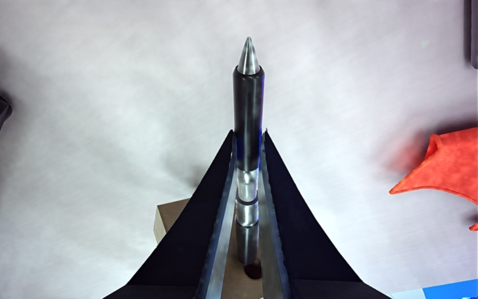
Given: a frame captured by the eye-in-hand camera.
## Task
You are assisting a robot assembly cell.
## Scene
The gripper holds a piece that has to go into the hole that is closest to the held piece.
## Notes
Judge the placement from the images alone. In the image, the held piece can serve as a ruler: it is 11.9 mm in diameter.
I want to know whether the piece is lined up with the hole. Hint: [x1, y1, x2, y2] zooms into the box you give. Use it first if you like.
[200, 190, 300, 290]
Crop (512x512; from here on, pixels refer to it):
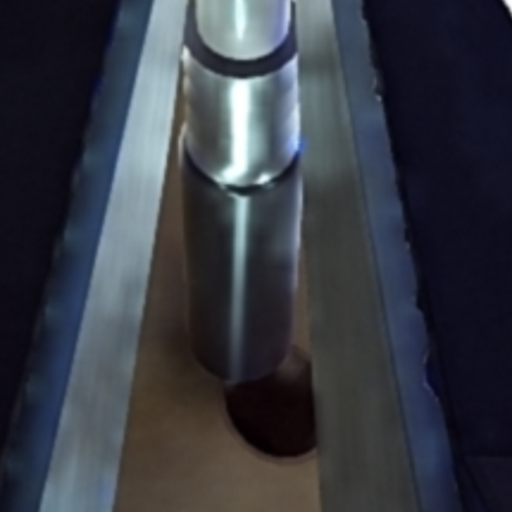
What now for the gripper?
Swing the piece's rear end 16° to the right, pivoting on its leading end. Move the piece 5 mm to the right and 6 mm toward the bottom of the picture. Then slide it straight in.
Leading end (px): (240, 335)
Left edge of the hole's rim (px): (224, 394)
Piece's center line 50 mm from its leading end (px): (242, 75)
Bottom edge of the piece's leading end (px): (241, 387)
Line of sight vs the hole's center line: 30°
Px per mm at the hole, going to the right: 8.6
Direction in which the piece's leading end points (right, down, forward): [0.01, 0.71, 0.71]
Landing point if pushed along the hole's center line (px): (235, 341)
